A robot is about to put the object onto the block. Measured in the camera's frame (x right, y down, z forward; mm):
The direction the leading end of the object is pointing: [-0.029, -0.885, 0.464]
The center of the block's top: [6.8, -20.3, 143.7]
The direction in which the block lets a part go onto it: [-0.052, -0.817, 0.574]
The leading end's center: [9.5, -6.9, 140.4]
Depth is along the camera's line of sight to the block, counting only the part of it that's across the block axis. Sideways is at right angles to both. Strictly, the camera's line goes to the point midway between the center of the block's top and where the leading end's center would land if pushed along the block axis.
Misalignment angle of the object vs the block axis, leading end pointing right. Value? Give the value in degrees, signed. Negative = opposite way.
2.2
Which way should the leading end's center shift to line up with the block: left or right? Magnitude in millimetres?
1 mm left
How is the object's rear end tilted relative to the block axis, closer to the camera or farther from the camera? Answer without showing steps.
Farther
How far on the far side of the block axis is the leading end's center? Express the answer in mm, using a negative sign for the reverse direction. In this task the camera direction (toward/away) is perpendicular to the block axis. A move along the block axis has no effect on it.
5
